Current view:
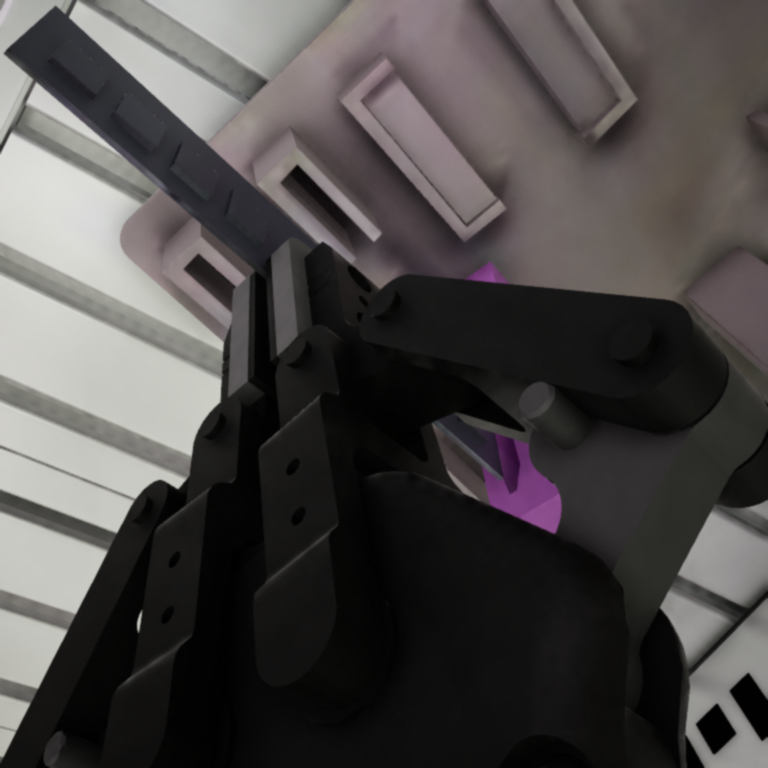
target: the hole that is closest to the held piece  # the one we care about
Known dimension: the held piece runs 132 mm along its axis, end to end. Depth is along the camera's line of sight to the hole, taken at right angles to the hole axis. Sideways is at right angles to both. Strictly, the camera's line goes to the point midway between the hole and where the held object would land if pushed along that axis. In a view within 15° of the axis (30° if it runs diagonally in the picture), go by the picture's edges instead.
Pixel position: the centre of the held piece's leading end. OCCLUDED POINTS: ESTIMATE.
(493, 439)
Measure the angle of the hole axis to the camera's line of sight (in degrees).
53°
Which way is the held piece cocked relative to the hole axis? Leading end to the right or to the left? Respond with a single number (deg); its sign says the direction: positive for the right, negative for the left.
3
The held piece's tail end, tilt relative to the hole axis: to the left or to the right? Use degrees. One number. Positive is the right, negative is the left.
-3
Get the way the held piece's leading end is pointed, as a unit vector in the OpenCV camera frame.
[0.68, 0.59, 0.44]
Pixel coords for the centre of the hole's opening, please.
(504, 447)
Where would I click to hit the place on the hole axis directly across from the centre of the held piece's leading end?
(498, 440)
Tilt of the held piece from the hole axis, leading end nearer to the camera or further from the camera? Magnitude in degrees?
nearer, 2°
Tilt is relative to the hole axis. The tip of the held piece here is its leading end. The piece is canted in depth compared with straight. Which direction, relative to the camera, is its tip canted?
Toward the camera
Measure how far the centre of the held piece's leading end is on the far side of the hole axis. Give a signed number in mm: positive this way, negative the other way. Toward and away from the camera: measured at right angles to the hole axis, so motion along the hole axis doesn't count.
1.5
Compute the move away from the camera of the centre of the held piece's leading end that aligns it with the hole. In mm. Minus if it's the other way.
-1.5
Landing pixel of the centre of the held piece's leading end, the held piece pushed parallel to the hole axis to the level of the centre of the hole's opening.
(500, 446)
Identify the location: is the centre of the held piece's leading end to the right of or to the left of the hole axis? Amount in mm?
left, 0.6 mm
